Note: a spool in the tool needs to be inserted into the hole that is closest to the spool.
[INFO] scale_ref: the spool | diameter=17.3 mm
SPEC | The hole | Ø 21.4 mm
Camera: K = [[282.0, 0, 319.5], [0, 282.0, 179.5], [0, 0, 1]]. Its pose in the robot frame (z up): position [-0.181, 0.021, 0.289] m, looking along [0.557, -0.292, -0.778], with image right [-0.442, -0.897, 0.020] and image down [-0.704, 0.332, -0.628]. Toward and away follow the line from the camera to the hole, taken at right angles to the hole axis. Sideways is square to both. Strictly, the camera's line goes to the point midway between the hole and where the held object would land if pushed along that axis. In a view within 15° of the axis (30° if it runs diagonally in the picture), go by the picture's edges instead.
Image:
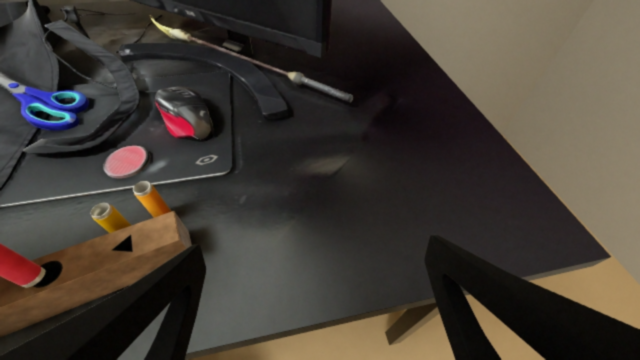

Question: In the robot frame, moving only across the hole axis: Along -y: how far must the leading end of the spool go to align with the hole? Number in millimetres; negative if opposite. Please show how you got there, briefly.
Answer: Move down in the image ≈ -6.2 mm, along [-0.68, 0.73, 0.00]
Move farther from the camera ≈ -1.3 mm, along [0.73, 0.68, 0.00]
y: -6.2 × 0.73 + -1.3 × 0.68 = -5.4 mm
So: 5.4

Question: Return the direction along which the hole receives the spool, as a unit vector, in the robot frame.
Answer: [0.00, 0.00, -1.00]

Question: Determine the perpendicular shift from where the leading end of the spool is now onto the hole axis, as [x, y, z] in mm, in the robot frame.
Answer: [3.3, -5.4, 0.0]

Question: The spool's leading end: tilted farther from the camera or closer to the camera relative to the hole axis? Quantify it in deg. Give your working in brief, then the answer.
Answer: Leading end at (34, 278)
20 mm back along its center line: (12, 266)
If it were straight, that would be at (15, 268)
The difference has a component of 4.2 px farther from the camera
At about 1.01 px/mm, that's 4.2 / 1.01 = 4.2 mm
Its top leans asin(4.2 / 20) = 12° that way, so its leading end points closer to the camera
So: 12° closer

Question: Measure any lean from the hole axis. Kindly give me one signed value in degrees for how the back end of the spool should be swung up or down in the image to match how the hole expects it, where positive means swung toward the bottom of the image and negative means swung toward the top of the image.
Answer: +2°

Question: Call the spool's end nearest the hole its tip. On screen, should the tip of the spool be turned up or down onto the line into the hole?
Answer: up
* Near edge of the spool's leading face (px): (40, 280)
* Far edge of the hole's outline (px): (37, 269)
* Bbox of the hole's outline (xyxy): [31, 261, 61, 286]
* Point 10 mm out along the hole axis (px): (37, 269)
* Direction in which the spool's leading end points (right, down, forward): [0.16, 0.70, 0.70]
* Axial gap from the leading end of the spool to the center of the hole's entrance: 4.5 mm
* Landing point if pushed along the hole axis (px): (38, 280)
